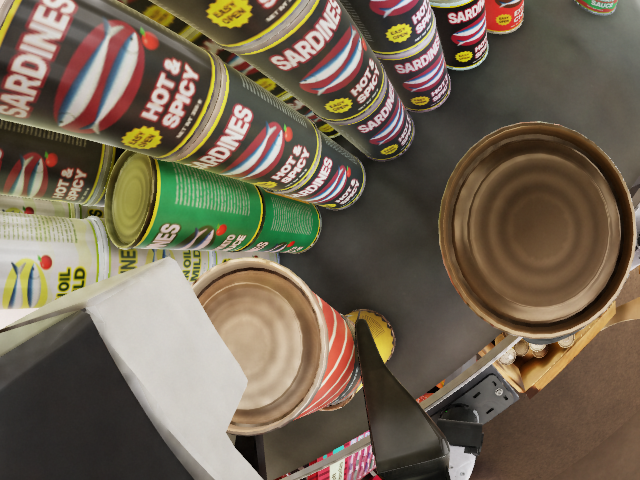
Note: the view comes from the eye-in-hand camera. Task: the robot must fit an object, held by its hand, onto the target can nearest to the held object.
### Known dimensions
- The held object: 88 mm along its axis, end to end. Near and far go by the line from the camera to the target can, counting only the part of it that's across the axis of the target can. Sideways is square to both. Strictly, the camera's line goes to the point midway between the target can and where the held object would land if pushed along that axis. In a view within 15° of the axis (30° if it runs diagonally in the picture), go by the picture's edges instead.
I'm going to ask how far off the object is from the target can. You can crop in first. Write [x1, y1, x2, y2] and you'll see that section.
[170, 150, 500, 480]
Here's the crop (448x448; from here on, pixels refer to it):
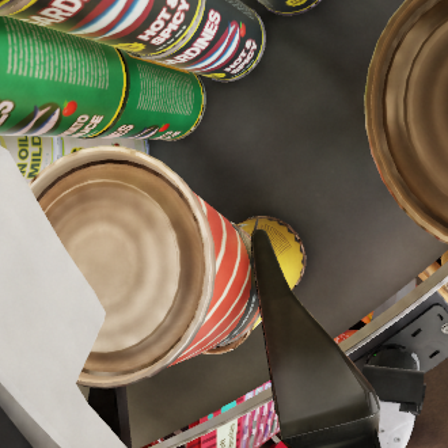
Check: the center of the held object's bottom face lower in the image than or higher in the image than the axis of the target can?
higher
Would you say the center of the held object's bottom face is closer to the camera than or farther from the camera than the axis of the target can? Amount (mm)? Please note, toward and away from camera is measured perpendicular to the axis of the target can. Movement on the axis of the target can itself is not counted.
18.9 mm closer
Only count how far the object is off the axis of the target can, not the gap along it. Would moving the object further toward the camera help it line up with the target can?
No
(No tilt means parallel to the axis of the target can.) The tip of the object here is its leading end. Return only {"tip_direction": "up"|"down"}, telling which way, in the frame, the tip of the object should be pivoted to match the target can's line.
{"tip_direction": "up"}
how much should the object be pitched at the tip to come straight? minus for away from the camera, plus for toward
+20°
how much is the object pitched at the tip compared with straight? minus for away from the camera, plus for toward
-20°
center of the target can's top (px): [199, 301]
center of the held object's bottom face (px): [201, 282]
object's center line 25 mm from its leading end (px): [181, 279]
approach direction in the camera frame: [0.46, 0.05, 0.89]
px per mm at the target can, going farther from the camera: 1.8
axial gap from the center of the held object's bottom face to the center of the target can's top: 19.1 mm
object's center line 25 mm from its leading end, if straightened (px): [168, 301]
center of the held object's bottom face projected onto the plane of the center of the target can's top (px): [222, 270]
